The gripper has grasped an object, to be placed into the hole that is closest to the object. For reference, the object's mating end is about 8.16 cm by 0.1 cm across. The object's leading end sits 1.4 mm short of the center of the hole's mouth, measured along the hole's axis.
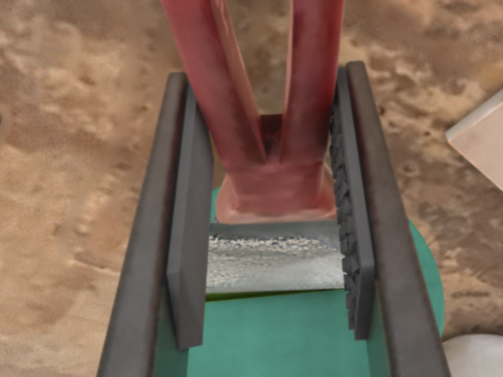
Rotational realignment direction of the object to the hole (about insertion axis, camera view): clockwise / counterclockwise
counterclockwise

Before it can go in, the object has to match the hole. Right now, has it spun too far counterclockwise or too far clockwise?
clockwise

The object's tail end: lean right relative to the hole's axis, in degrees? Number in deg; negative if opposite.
-1

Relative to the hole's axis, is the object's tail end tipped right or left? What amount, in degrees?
Left, 1°

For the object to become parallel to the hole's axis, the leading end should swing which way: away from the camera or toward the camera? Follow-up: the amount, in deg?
Toward, 9°

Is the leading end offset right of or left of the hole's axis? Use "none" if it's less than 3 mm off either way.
none

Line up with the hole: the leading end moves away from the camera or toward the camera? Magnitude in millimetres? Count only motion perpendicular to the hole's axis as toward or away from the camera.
Away, 0.1 mm
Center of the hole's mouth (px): [289, 290]
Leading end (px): [290, 289]
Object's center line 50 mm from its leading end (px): [286, 250]
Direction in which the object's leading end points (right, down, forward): [0.07, 0.40, 0.91]
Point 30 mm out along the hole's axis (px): [287, 257]
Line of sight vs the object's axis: 16°
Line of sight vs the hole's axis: 25°
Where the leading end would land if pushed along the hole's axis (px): [290, 290]
